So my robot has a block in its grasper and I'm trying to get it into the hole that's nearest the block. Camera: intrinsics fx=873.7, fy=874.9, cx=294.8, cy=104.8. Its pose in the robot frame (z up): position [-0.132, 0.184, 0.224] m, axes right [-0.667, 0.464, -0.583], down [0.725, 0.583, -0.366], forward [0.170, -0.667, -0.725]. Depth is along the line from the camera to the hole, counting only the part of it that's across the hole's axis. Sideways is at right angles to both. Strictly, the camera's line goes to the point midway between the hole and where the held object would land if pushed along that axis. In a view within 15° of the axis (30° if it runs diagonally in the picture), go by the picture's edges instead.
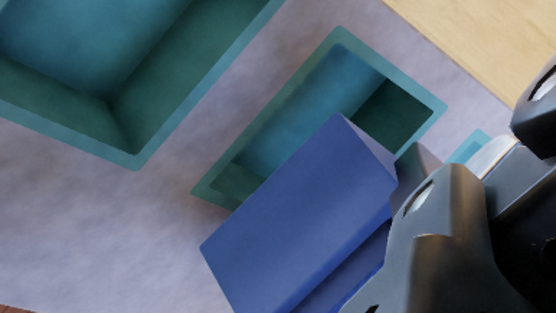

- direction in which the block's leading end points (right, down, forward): [-0.46, -0.59, 0.66]
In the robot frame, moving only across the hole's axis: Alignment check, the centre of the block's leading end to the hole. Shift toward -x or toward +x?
-x
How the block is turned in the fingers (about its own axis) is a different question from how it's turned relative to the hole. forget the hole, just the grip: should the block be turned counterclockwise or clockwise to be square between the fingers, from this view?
counterclockwise
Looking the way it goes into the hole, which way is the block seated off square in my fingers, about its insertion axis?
Clockwise
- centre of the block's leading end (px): [317, 210]
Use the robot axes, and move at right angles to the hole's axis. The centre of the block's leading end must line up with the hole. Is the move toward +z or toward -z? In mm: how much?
-z, 3 mm
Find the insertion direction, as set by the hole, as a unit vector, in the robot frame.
[0.00, -1.00, 0.00]
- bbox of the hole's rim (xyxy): [207, 41, 434, 234]
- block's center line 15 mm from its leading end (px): [362, 273]
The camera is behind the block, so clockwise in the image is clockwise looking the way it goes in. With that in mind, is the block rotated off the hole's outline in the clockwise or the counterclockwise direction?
It's rotated off in the clockwise direction.
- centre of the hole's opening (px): [327, 147]
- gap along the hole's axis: 10 mm
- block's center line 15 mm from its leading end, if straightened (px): [362, 272]
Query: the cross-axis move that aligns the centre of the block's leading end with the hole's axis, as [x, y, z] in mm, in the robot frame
[-7.5, 0.0, -3.0]
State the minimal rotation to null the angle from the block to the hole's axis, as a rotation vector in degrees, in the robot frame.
[1, 0, 1]
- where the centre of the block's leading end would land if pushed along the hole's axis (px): [289, 172]
